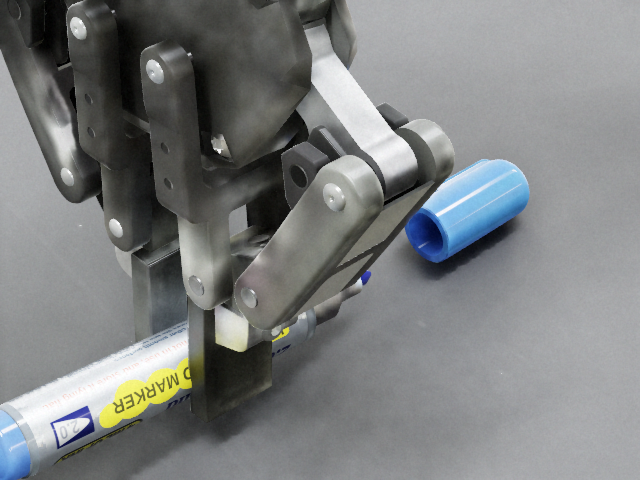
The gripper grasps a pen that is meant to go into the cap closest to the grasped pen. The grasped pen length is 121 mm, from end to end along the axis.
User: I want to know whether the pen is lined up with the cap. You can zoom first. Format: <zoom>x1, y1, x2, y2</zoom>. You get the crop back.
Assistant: <zoom>340, 170, 490, 320</zoom>
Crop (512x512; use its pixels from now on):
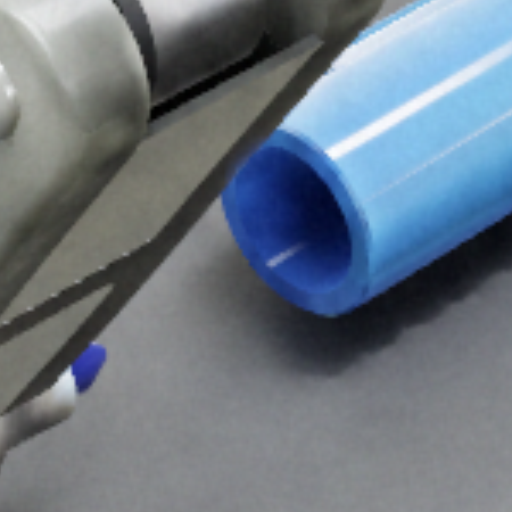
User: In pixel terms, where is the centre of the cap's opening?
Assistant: (292,219)
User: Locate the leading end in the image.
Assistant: (102,351)
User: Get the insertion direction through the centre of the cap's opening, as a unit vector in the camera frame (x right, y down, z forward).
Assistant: [0.73, -0.42, 0.54]
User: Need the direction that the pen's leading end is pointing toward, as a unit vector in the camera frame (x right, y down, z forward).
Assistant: [0.74, -0.33, 0.59]
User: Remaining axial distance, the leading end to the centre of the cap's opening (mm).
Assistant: 25.5 mm
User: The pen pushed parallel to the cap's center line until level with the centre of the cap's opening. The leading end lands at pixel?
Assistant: (327,216)
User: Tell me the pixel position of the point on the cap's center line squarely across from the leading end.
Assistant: (68,353)
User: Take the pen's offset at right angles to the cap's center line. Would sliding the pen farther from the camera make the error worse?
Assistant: No
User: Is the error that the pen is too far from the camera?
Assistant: No
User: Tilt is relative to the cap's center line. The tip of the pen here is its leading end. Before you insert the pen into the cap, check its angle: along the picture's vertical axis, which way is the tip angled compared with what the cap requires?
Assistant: Down
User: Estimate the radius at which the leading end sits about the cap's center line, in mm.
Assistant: 4.5
